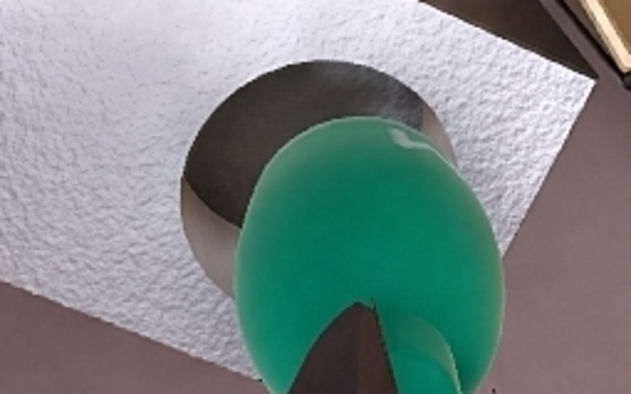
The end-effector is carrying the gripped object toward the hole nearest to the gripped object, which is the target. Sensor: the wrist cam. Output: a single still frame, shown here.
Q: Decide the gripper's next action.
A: Swing the gripped object's tail end 4.6° right and 3.2° towards the camera, pivoting on its leading end. Shift the gripped object 3.3 mm left and 2.2 mm towards the camera. Then push it straight in.
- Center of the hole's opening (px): (320, 194)
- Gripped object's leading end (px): (357, 210)
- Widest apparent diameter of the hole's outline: 282 px
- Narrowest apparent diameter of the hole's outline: 260 px
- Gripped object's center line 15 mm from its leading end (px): (368, 276)
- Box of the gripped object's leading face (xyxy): [250, 112, 464, 306]
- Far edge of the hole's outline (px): (361, 316)
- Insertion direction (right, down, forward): [-0.15, -0.25, 0.96]
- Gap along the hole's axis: 2.3 mm
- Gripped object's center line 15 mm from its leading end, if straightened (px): (377, 266)
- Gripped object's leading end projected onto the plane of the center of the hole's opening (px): (355, 203)
